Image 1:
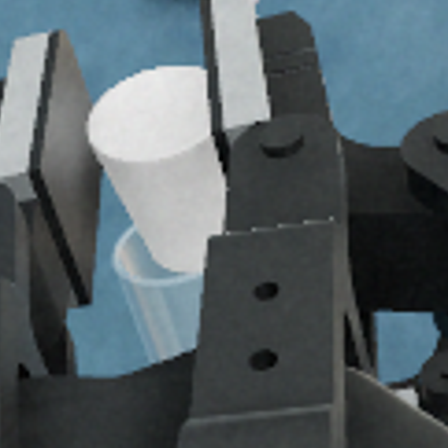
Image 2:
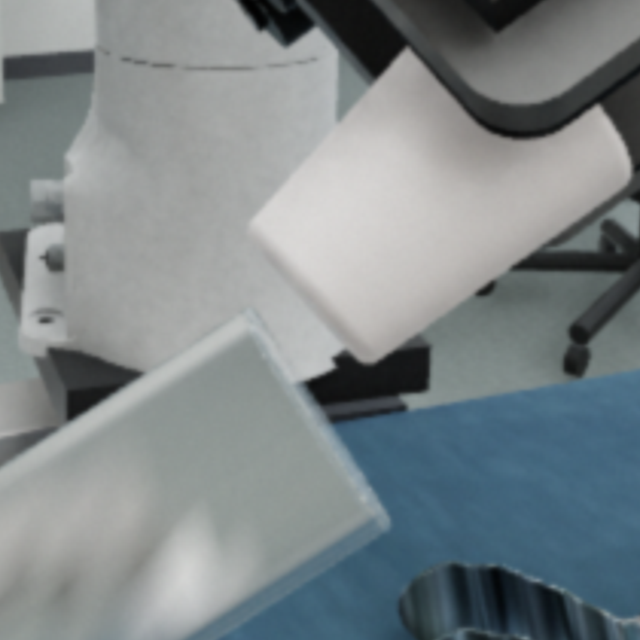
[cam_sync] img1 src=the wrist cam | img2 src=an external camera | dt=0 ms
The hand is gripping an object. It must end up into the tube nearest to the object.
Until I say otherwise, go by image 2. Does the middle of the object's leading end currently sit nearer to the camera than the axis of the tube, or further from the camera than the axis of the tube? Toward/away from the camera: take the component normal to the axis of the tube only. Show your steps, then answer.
Image 2: leading end at [304, 298], tube at [320, 412]
Image 1: leading end at [199, 240], tube at [175, 240]
Let g be the gap along the axis, d the offset away from image 2's camera, and s the offset downward in image 2
s ≈ -8.5 mm
In image 2 it looks 4.0 mm out along the axis: 1.0 g + 0.02 d = 4.0
In image 1 it looks 3.6 mm across the axis (right is positive): -0.99 d - 0.11 s = 3.6
Solving: g = 4.1 mm, d = -2.7 mm
Answer: nearer

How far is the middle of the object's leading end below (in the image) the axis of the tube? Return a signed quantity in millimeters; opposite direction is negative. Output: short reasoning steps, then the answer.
Leading end at [304, 298], tube at [320, 412]
Gap along the axis ≈ 4.0 mm
Pushed straight in, it lands at [263, 324]
Its miss has a component of 104.8 px toward the top of the picture
Scale that way ≈ 12.4 px/mm
Offset = 104.8 / 12.4 = 8.5 mm
Answer: -8.5

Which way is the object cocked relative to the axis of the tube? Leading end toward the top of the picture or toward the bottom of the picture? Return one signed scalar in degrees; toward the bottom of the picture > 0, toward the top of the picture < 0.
9
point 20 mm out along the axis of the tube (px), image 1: [139, 136]
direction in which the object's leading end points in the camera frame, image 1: [0.29, 0.71, 0.64]
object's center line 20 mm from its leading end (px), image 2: [484, 137]
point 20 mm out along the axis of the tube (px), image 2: [523, 281]
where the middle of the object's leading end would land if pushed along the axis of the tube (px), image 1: [206, 260]

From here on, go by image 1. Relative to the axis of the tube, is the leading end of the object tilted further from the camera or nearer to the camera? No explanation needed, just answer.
further
